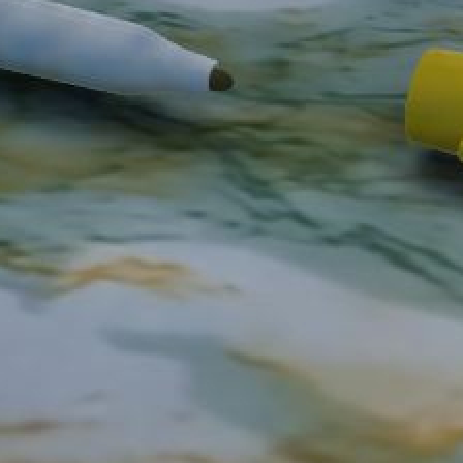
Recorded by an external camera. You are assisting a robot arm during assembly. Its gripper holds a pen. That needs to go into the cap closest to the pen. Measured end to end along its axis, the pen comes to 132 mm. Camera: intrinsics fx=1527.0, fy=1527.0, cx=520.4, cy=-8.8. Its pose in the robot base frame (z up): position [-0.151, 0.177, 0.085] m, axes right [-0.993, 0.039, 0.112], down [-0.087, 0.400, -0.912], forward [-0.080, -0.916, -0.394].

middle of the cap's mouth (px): [420, 94]
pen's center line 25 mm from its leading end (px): [30, 35]
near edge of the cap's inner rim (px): [409, 91]
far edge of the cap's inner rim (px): [430, 97]
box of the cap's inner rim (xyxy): [406, 53, 434, 136]
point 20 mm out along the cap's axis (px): [253, 57]
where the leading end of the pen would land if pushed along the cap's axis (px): [402, 122]
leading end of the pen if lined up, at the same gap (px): [255, 57]
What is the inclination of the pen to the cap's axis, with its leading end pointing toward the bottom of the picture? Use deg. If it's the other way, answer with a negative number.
0
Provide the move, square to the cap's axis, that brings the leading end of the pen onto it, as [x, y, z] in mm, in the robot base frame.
[-1.8, -5.5, 0.6]
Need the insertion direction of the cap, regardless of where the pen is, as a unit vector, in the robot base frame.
[-0.95, 0.31, 0.01]
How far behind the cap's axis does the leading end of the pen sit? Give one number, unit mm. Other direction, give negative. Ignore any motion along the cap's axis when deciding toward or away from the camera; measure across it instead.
-5
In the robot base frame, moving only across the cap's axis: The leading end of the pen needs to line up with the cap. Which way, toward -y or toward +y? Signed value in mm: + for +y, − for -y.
-6
